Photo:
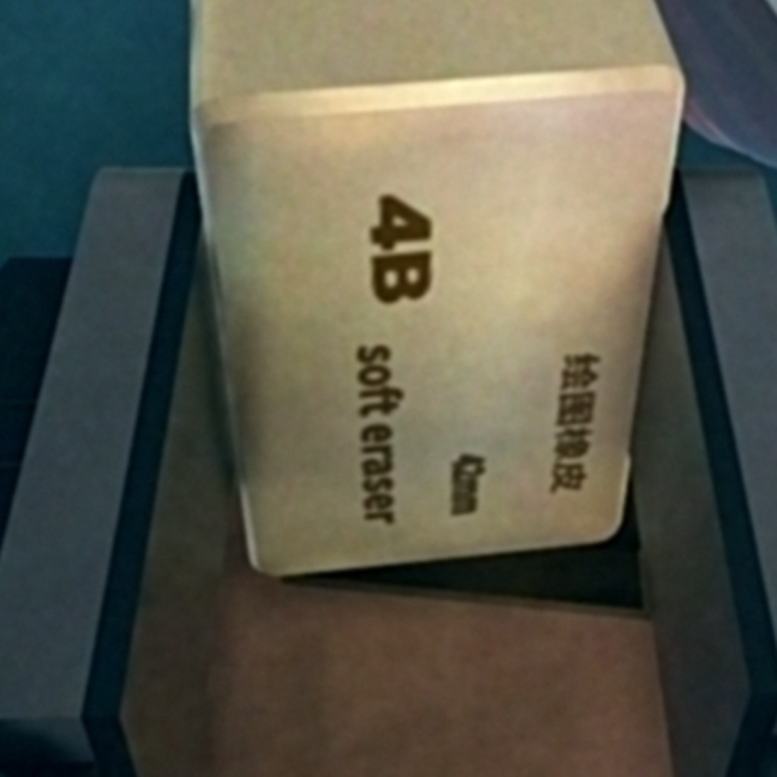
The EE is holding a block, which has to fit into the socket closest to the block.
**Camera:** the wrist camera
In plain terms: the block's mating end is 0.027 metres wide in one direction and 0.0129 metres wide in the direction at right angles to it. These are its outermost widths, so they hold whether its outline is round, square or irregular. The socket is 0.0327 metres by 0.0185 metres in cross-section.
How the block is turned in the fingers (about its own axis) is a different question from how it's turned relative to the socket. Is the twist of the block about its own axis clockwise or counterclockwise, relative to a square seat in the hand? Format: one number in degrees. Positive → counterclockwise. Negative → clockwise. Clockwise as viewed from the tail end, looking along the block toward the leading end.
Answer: +6
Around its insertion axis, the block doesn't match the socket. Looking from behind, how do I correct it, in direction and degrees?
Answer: Clockwise by 8°
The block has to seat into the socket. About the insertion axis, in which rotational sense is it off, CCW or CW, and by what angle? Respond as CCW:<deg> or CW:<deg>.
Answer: CCW:8
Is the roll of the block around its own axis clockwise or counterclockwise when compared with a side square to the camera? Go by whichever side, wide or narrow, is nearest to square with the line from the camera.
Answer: counterclockwise
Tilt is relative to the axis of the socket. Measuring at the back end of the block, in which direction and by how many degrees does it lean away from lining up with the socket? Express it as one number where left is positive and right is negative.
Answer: +10°
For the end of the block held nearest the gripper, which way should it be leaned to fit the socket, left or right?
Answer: right
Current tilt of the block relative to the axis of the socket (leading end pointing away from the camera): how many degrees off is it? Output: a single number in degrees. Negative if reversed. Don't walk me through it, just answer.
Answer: +4
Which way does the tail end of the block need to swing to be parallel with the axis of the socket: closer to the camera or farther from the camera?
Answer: farther
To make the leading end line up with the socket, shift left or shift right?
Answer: right
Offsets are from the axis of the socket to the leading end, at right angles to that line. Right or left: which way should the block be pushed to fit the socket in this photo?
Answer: It should be pushed to the right.
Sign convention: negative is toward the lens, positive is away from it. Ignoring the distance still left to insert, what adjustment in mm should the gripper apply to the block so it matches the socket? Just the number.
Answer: 5.7
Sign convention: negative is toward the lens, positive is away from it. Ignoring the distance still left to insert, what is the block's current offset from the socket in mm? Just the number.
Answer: -5.7
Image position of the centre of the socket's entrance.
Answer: (509, 498)
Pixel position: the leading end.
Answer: (432, 496)
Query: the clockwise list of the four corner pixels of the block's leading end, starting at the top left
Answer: (251, 448), (588, 412), (621, 546), (256, 590)
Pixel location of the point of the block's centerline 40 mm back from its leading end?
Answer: (424, 73)
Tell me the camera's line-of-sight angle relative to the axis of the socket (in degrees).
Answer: 39°
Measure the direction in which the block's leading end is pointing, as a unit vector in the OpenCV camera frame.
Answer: [-0.04, 0.73, 0.68]
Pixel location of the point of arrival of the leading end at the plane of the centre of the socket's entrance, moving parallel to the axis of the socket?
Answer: (422, 531)
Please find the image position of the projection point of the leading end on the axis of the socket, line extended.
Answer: (521, 463)
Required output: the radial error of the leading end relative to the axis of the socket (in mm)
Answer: 8.1 mm
